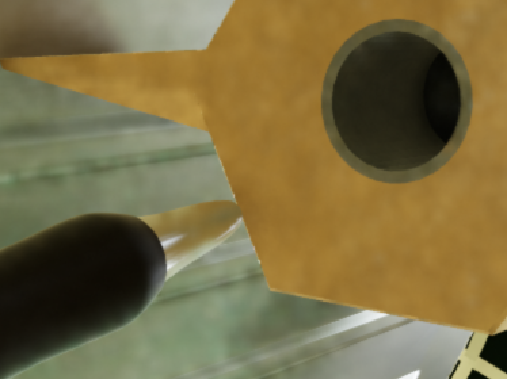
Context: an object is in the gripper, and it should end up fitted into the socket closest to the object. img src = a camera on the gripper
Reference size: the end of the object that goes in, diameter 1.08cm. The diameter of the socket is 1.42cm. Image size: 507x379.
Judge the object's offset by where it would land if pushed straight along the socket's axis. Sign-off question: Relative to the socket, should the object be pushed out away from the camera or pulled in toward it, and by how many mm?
In toward the camera, 10.4 mm
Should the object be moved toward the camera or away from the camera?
toward the camera
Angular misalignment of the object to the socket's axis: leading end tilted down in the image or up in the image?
up
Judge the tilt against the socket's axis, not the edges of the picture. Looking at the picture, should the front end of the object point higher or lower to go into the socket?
lower
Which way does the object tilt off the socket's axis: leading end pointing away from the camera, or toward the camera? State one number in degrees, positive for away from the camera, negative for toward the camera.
-5
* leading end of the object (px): (232, 214)
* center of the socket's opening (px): (394, 101)
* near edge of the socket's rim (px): (460, 91)
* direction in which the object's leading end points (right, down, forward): [0.66, -0.28, 0.70]
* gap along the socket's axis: 0.0168 m
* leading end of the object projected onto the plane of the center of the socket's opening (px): (315, 199)
